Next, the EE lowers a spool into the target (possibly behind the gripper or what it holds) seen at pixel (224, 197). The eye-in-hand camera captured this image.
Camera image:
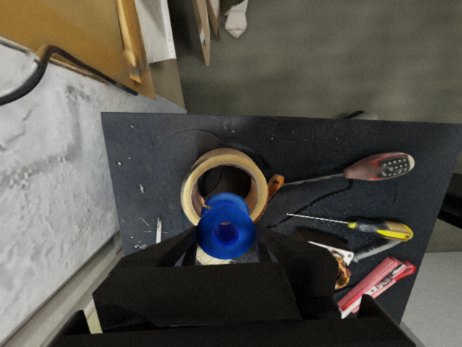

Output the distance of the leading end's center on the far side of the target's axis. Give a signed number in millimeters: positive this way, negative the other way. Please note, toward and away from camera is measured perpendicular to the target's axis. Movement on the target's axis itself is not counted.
6.2
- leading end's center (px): [225, 214]
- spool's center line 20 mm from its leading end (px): [225, 225]
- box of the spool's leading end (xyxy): [200, 192, 249, 236]
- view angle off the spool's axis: 28°
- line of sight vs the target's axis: 24°
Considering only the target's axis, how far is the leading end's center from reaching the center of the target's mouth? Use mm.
Can't tell exactly from this far: probably 16 to 37 mm. A closer look would help.
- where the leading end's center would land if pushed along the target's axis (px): [225, 202]
